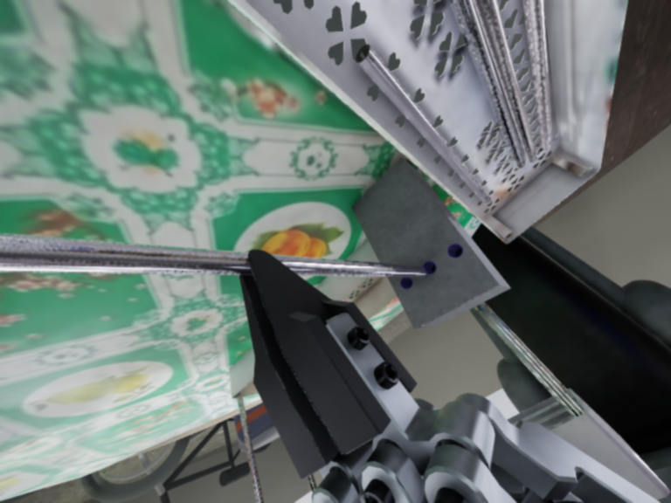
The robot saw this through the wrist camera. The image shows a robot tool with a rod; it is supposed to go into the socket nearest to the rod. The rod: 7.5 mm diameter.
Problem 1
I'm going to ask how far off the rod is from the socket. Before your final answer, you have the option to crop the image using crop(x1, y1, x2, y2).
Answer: crop(360, 240, 460, 340)
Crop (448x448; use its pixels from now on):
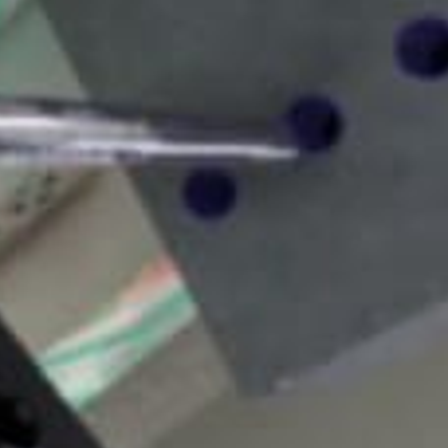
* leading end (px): (274, 141)
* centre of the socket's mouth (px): (311, 124)
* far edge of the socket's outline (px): (284, 117)
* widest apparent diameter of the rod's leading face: 50 px
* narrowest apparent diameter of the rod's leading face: 47 px
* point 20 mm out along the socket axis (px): (251, 108)
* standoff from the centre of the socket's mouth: 5 mm
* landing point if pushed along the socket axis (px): (288, 144)
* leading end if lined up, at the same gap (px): (298, 120)
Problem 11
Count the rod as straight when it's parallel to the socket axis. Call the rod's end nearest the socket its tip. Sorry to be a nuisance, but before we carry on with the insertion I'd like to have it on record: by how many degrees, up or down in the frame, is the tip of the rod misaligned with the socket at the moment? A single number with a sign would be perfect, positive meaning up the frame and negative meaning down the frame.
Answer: +5°
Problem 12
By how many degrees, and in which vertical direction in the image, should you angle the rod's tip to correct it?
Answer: 5° down
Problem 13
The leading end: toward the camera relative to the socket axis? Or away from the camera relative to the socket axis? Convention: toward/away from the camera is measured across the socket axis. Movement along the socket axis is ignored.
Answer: away
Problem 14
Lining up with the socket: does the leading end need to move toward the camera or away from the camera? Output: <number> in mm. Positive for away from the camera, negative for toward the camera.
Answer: -3
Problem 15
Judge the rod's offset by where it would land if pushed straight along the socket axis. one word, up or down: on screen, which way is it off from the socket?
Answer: down
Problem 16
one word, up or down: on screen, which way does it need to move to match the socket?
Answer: up
